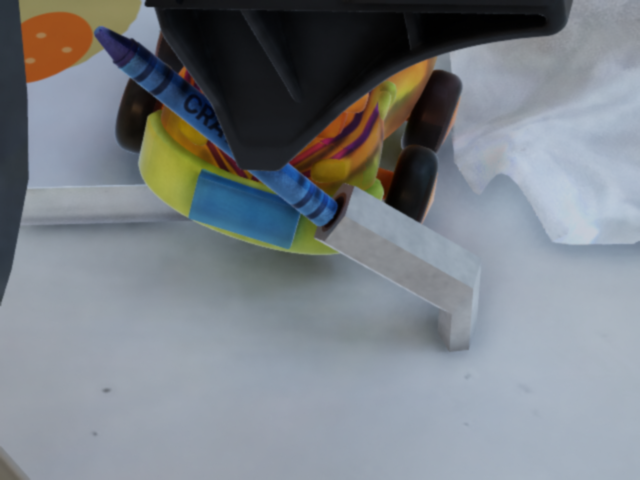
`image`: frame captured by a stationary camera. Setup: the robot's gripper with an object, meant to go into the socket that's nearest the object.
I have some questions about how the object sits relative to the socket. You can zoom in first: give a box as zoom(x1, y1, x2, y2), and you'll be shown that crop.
zoom(240, 140, 370, 270)
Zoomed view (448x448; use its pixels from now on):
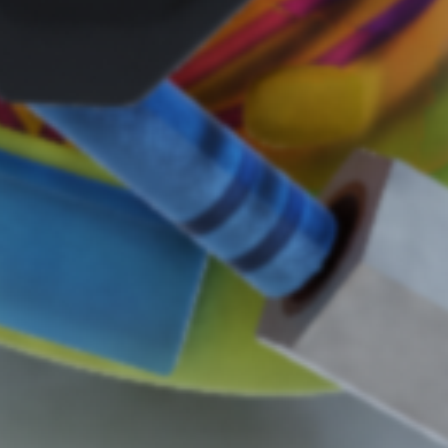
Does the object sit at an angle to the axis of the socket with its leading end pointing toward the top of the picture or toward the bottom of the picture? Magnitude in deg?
down, 8°
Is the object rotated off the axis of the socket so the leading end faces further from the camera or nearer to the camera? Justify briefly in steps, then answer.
If it were straight, the object would be seen about 72° from end-on
It's seen about 61° from end-on
Its rear end leans 72 - 61 = 11° nearer to the camera, so its leading end points further from the camera
=> further
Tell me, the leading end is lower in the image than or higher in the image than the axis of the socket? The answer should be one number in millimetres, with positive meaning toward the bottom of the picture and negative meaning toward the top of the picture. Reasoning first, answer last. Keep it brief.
Leading end at [300, 255], socket at [323, 248]
Gap along the axis ≈ 1.6 mm
Pushed straight in, it lands at [316, 264]
Its miss has a component of 18.0 px toward the bottom of the picture
Scale that way ≈ 12.23 px/mm
Offset = 18.0 / 12.23 = 1.5 mm
=> 1.5
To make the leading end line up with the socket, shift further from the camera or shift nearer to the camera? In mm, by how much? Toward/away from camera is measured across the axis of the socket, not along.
further, 0.5 mm
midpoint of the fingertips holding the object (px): [93, 49]
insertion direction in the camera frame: [0.83, 0.46, 0.31]
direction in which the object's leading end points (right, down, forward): [0.69, 0.54, 0.48]
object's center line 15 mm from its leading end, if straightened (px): [147, 169]
